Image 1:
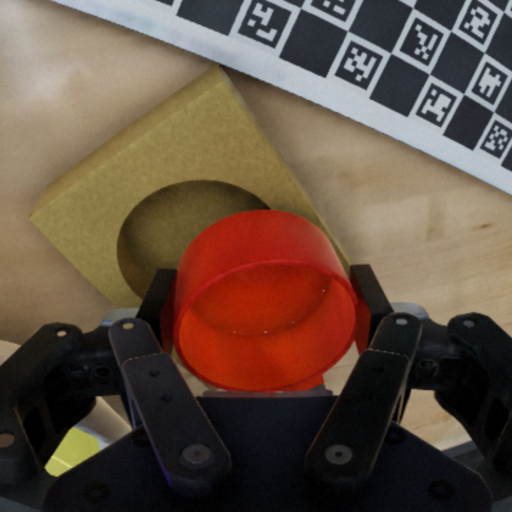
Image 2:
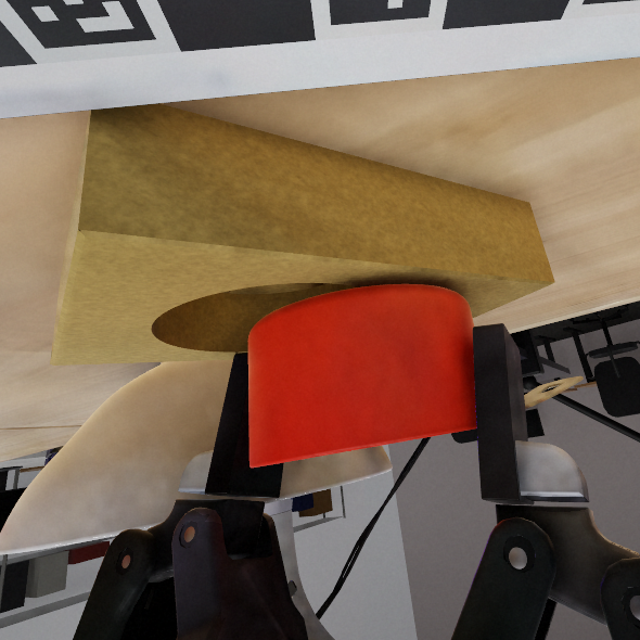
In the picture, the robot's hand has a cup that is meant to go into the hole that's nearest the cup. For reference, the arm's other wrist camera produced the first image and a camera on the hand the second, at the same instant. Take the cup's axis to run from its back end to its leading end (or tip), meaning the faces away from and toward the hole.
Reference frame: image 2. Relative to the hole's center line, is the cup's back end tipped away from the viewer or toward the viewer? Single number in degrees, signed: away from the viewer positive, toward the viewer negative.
0
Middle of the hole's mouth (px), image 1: [201, 256]
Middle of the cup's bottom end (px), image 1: [257, 275]
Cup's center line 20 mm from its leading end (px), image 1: [264, 310]
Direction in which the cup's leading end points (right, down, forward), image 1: [-0.07, -0.40, 0.91]
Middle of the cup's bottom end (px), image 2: [360, 318]
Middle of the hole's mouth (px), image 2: [278, 323]
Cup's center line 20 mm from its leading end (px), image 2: [370, 390]
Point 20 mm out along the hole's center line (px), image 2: [284, 397]
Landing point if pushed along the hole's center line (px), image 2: [359, 311]
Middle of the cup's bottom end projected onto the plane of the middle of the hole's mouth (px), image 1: [256, 272]
